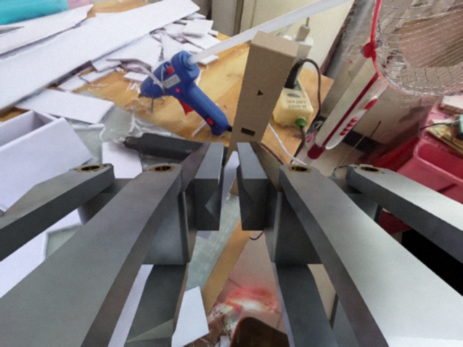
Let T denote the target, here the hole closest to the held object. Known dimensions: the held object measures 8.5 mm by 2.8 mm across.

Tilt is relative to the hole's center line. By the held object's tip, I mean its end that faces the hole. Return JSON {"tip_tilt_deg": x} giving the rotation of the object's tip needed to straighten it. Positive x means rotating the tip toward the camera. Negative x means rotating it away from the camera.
{"tip_tilt_deg": 7}
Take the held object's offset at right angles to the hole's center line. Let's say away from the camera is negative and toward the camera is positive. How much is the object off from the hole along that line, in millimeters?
-4.3 mm
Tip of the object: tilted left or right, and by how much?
Right by 2°
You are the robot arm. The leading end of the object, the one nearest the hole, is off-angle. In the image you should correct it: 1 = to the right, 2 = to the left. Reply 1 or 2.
2
